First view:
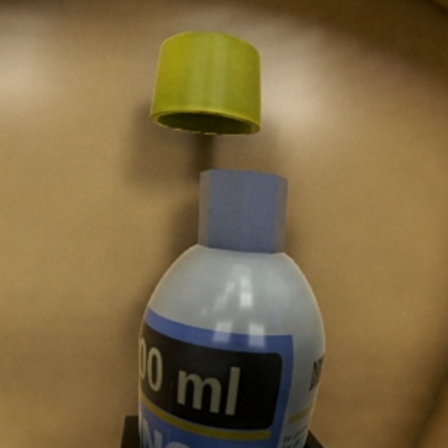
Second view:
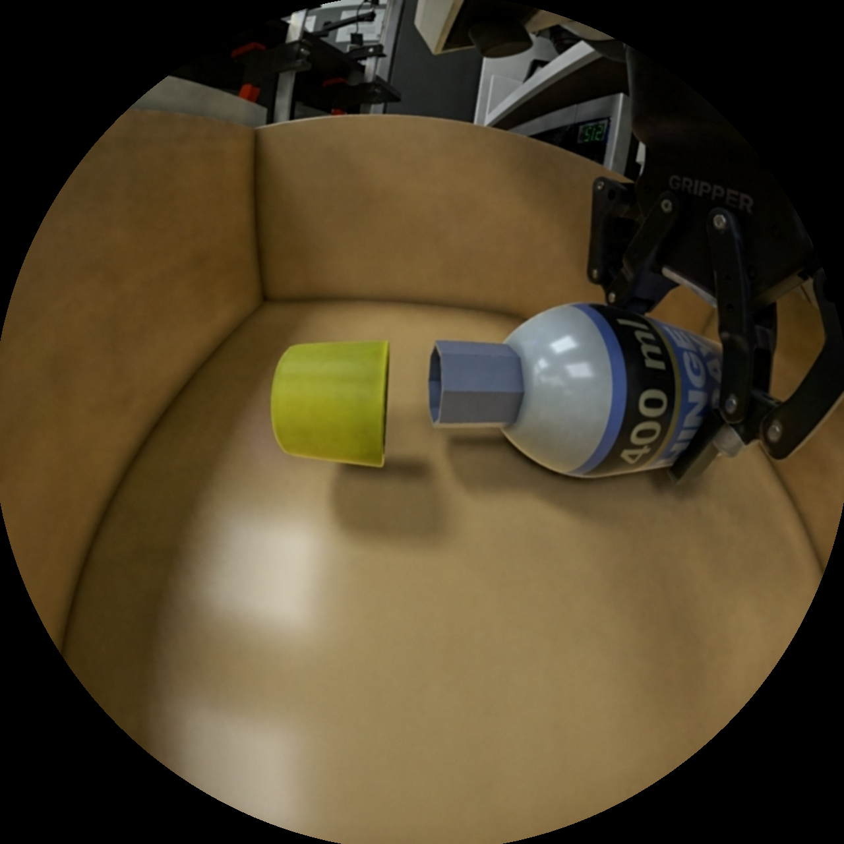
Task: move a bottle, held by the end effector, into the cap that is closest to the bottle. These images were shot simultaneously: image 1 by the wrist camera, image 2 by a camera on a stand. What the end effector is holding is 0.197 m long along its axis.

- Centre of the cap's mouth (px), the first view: (205, 124)
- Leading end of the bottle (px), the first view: (244, 175)
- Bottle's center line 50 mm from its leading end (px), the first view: (234, 321)
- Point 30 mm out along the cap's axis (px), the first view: (197, 215)
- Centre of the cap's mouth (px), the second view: (386, 403)
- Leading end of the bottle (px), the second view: (434, 384)
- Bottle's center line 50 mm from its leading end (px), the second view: (567, 388)
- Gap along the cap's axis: 14.5 mm
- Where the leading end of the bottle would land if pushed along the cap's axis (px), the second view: (388, 382)
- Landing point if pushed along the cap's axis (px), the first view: (248, 132)
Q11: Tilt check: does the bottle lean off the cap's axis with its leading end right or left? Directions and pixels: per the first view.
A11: Left
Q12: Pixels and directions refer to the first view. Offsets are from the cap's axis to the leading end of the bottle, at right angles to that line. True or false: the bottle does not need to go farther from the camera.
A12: True
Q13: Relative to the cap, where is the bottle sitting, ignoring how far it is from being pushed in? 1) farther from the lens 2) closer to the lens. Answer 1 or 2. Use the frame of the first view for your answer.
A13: 1
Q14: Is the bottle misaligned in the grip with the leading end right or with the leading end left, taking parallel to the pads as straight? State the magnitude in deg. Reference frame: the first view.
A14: Left, 1°
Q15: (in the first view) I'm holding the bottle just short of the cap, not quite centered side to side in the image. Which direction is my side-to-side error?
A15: Rightward.
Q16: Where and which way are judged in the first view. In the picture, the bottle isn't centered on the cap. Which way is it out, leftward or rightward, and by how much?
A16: Rightward, 13.5 mm
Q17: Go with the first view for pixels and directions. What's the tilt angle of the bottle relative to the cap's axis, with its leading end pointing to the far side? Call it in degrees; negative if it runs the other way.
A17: 1
